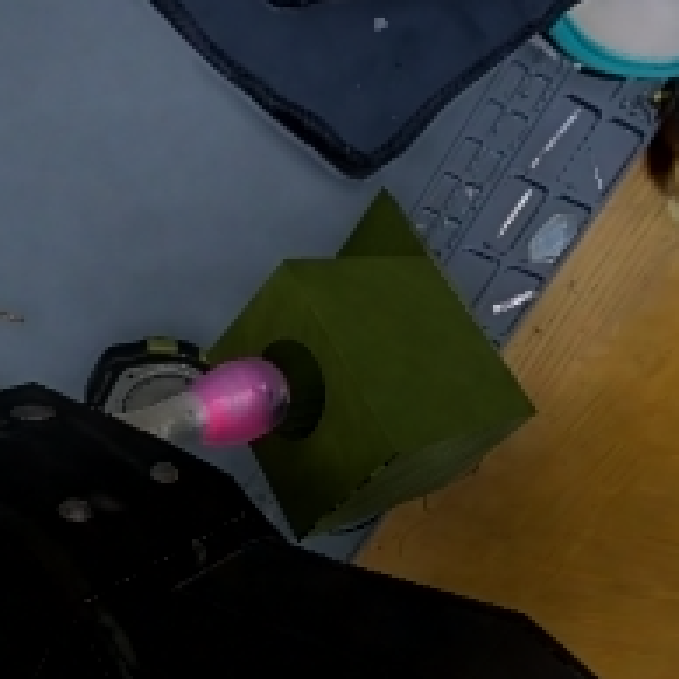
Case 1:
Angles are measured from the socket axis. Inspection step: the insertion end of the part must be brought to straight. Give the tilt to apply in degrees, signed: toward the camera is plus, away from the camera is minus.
7°
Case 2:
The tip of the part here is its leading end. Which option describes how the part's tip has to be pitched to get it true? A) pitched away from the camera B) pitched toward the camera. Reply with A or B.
B
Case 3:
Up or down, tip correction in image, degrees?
Down 6°
